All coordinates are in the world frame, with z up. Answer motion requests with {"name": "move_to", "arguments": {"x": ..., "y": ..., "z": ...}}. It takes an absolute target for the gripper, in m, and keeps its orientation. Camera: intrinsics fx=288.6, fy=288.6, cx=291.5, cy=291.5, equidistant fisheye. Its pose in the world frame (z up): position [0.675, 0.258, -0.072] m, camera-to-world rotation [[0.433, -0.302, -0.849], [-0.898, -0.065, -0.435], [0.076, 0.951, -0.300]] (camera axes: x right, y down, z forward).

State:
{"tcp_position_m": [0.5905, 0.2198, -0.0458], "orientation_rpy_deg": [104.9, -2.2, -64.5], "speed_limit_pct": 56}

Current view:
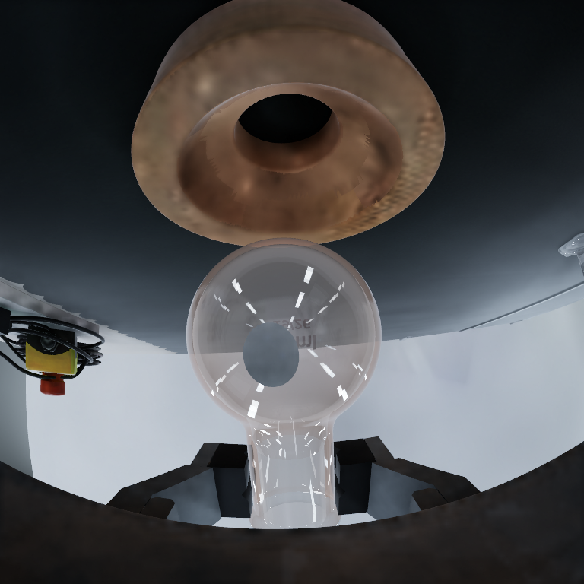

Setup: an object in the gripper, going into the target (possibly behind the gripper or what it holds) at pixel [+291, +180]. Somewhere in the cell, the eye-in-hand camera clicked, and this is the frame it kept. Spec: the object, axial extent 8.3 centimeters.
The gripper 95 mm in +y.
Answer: {"name": "move_to", "arguments": {"x": 0.5905, "y": 0.3148, "z": -0.0458}}
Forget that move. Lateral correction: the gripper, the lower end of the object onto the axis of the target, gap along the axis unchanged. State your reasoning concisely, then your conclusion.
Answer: Now at [0.5905, 0.2198, -0.0458]
Move by [0.0146, 0.0023, 0.0000]
x: 0.5905 + 0.0146 = 0.6051
y: 0.2198 + 0.0023 = 0.2221
z: -0.0458 + 0.0000 = -0.0458
Final answer: {"name": "move_to", "arguments": {"x": 0.6051, "y": 0.2221, "z": -0.0458}}
